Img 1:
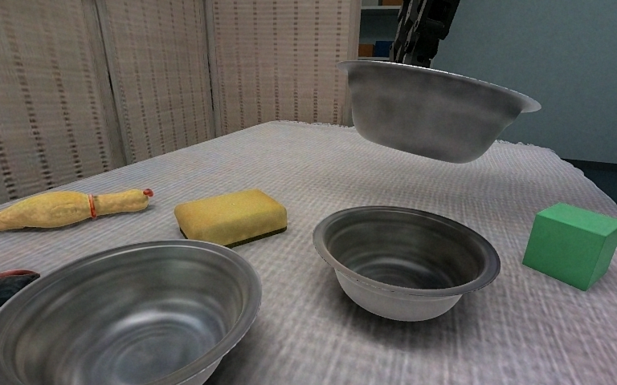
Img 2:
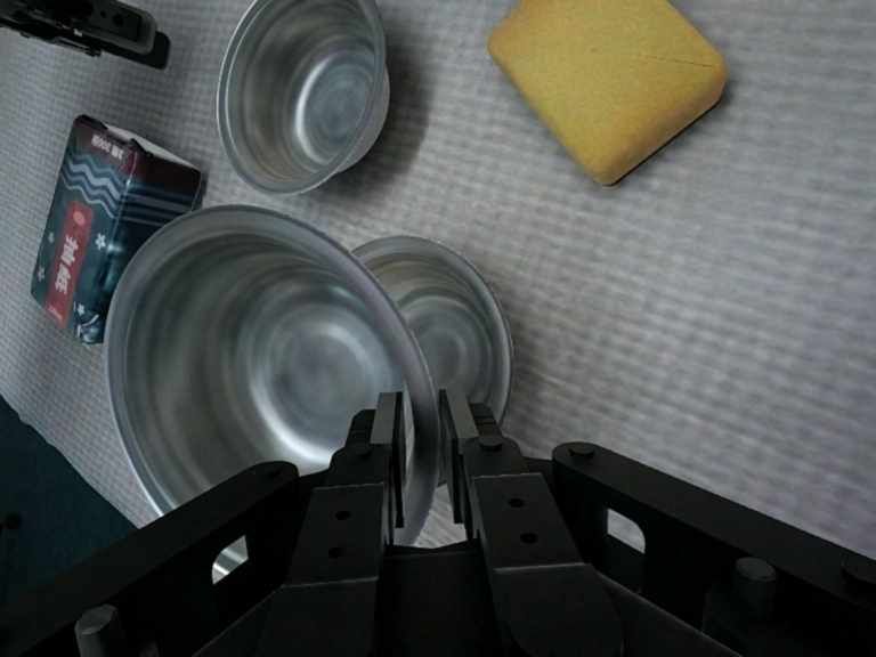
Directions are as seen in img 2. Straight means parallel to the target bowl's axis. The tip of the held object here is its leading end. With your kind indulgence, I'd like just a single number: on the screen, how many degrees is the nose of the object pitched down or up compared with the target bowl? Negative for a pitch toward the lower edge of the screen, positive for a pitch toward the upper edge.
+13°

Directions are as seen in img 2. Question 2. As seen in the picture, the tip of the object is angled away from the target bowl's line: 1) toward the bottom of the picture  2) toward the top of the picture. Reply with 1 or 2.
2

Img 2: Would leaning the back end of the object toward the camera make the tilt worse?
Yes

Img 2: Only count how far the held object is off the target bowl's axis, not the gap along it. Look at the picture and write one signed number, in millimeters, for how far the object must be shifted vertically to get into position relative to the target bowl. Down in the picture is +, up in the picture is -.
-3.2 mm

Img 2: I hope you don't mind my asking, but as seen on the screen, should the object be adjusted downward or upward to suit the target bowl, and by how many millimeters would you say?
Upward, 3.2 mm

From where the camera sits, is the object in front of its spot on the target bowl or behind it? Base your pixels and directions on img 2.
in front

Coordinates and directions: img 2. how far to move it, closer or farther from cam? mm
farther, 11.4 mm

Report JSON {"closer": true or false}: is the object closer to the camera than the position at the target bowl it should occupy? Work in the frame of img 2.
{"closer": true}
